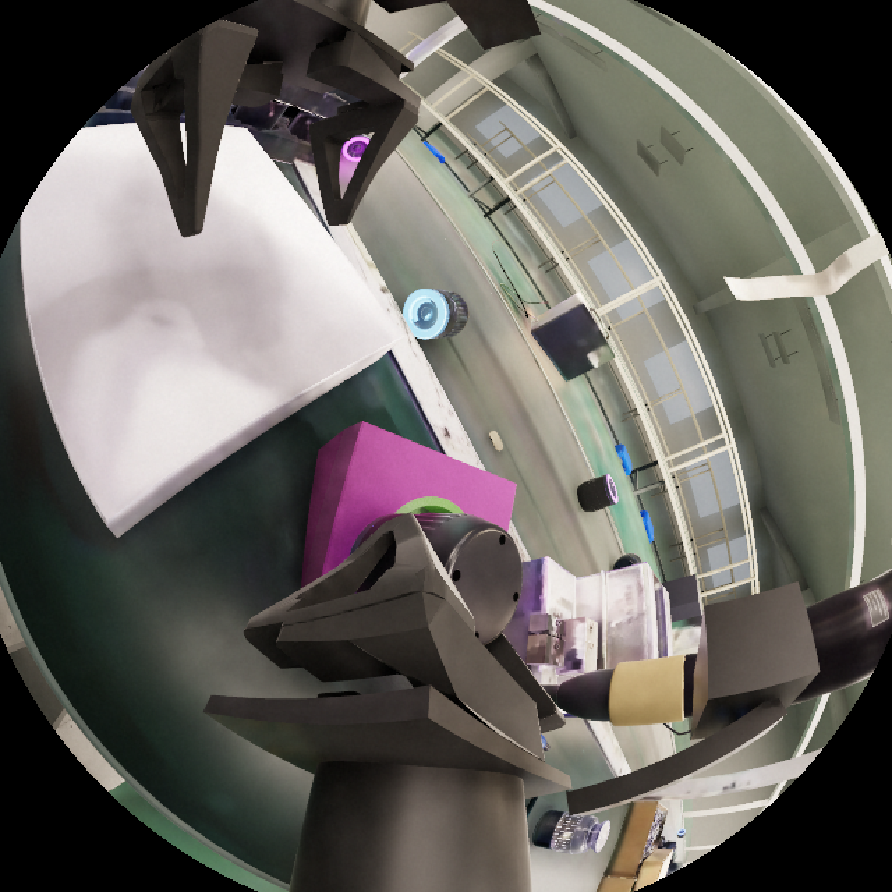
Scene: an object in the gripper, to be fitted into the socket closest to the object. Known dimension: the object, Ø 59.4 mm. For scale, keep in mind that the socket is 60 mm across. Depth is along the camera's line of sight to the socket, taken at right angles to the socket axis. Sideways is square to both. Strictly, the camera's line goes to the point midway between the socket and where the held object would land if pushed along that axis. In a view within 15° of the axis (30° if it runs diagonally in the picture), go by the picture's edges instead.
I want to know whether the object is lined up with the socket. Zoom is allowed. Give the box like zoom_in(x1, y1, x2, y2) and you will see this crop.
zoom_in(230, 390, 550, 710)
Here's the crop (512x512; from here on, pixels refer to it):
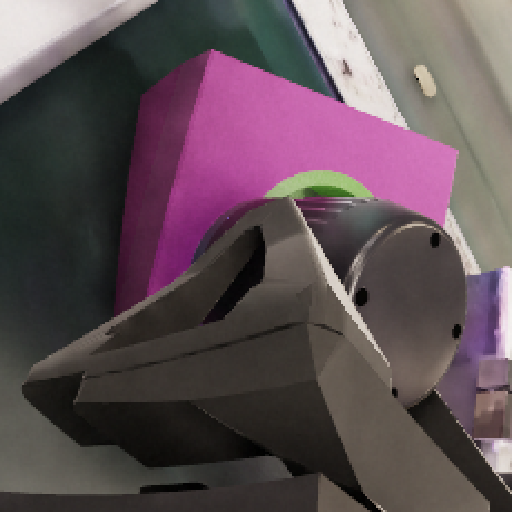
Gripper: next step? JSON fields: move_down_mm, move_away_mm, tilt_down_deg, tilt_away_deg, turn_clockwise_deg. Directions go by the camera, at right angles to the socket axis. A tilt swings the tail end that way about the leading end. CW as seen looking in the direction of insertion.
{"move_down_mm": -13.4, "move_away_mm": 25.9, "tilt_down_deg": 5, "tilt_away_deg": -7, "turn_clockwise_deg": 0}
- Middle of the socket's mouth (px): (320, 264)
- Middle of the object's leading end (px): (261, 282)
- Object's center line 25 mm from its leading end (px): (310, 295)
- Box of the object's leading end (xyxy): [185, 198, 325, 364]
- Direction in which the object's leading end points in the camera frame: [-0.70, 0.13, 0.71]
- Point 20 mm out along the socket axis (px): (352, 273)
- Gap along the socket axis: 0.0093 m
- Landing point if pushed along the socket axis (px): (249, 277)
